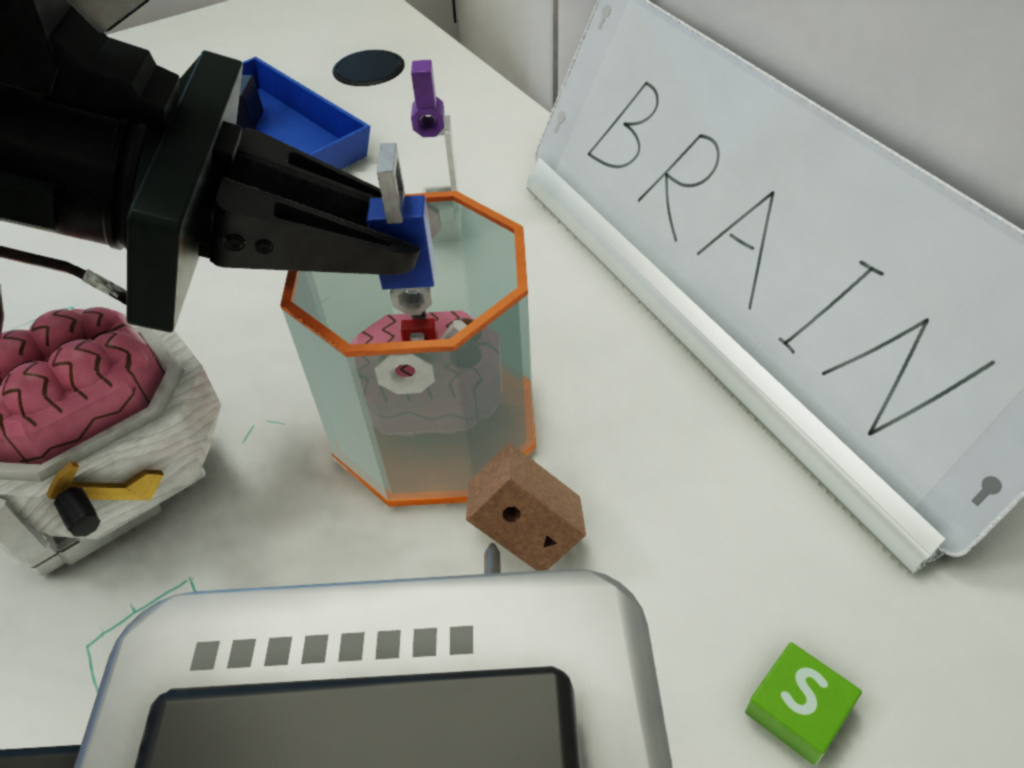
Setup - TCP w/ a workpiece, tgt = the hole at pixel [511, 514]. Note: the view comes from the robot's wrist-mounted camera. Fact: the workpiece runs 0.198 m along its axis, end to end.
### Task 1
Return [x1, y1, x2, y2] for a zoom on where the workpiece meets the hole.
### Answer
[420, 470, 540, 590]
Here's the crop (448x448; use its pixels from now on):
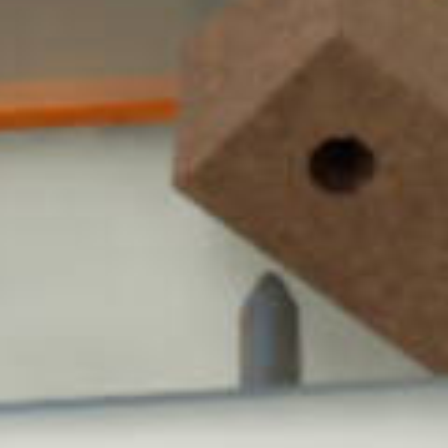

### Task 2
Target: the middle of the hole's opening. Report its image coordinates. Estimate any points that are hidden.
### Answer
x=341, y=166

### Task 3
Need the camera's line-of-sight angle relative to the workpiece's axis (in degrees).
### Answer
34

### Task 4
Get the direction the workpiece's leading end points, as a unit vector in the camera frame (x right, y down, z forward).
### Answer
[-0.03, -0.39, 0.92]

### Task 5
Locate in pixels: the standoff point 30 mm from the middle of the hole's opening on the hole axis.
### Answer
x=346, y=345

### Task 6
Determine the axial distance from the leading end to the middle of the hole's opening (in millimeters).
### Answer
8.6

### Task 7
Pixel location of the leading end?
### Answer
x=269, y=279

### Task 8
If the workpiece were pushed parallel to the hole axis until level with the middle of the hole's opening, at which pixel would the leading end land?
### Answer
x=270, y=229

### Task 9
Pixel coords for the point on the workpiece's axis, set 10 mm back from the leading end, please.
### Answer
x=270, y=336

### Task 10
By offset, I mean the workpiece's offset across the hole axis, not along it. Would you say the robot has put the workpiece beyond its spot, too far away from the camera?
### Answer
Yes

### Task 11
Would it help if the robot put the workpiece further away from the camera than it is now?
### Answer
No
